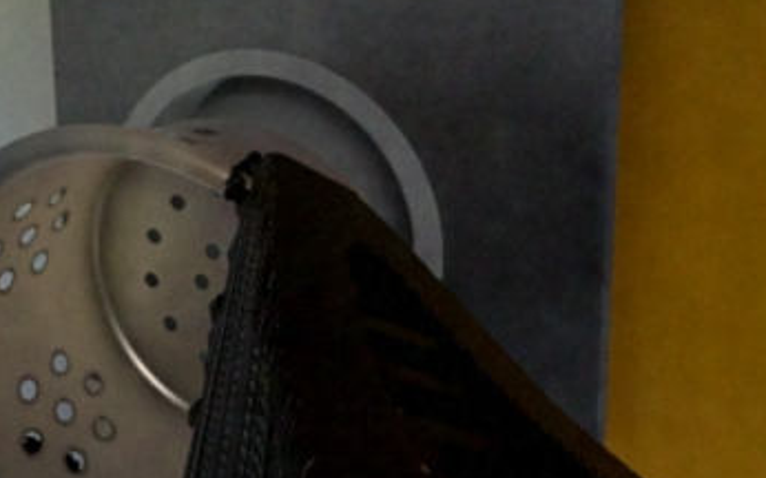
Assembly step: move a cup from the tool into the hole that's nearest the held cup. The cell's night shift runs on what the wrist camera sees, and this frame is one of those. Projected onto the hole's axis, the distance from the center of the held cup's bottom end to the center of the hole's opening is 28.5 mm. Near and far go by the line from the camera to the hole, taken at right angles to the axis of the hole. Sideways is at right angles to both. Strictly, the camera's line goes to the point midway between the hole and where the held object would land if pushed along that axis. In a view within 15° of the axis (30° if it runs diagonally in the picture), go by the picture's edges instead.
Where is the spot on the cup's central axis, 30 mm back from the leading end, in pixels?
(148, 381)
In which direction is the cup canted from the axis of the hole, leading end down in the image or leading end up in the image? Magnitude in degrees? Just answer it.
up, 3°
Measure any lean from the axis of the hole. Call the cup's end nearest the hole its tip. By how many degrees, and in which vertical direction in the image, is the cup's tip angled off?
3° up
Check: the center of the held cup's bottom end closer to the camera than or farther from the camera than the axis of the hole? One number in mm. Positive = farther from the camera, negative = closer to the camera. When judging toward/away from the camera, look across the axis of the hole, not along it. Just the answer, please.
-7
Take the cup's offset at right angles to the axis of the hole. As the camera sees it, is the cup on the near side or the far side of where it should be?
the near side
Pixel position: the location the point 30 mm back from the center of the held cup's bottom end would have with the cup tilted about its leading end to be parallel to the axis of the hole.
(140, 370)
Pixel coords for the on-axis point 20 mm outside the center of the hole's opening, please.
(213, 263)
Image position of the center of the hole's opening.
(256, 228)
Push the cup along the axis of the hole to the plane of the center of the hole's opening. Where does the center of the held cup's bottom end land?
(294, 227)
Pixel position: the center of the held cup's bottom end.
(236, 281)
